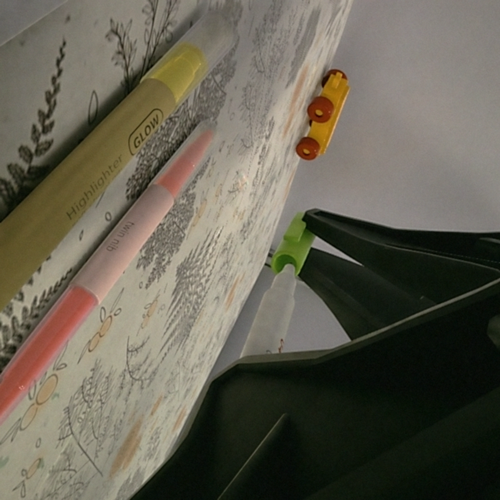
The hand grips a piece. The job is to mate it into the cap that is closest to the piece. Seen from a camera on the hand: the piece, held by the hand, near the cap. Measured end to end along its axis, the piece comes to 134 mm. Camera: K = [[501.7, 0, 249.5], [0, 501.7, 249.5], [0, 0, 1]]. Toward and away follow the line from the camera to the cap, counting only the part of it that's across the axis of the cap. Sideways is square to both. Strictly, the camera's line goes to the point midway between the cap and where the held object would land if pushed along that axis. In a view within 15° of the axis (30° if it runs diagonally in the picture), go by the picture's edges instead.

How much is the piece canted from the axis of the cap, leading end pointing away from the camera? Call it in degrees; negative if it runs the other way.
-7
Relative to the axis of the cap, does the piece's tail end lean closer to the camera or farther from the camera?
Farther
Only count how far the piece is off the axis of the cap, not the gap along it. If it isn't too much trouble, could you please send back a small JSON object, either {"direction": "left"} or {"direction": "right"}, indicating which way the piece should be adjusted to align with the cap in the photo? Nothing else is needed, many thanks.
{"direction": "left"}
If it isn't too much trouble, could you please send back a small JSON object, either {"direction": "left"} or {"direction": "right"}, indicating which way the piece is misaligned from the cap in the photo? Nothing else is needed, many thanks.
{"direction": "right"}
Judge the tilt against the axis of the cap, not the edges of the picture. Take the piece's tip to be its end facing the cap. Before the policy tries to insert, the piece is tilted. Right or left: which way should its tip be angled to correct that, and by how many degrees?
Right, 4 degrees
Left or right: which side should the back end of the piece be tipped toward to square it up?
Left
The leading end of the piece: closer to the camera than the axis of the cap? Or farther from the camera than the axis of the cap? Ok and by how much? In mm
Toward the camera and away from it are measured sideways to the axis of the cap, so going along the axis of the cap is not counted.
3.1 mm closer
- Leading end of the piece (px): [291, 262]
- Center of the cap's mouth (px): [285, 265]
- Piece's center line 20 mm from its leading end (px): [281, 294]
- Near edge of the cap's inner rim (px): [290, 255]
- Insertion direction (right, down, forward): [0.26, -0.36, 0.90]
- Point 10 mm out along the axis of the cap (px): [279, 276]
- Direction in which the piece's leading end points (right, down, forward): [0.24, -0.48, 0.84]
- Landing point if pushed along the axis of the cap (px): [292, 259]
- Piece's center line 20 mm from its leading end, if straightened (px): [279, 286]
